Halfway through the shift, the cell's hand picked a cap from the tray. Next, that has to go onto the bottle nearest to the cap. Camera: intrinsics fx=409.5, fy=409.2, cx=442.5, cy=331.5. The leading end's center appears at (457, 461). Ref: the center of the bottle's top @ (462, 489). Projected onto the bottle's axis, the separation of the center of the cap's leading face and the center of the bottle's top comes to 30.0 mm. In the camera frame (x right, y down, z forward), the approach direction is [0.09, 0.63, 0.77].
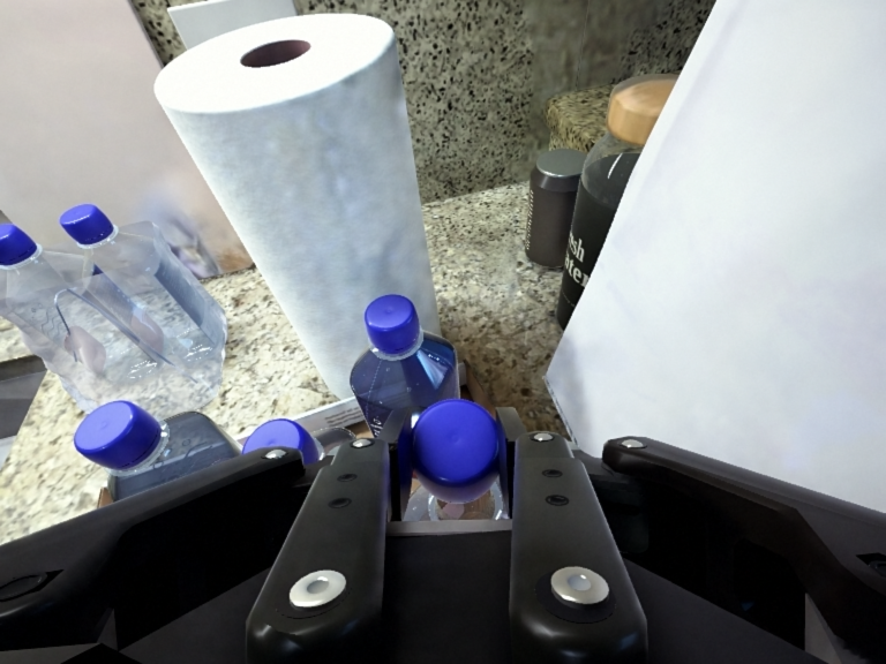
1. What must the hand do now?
Swing the cap's top 4 deg away from the camera, pivoting on its leading end. Then slide it straight on.

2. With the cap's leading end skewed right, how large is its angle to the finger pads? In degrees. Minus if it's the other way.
1
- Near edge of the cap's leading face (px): (464, 504)
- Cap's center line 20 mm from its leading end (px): (455, 440)
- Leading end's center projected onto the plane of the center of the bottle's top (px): (462, 489)
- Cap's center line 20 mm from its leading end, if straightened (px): (453, 436)
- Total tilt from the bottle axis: 4 deg
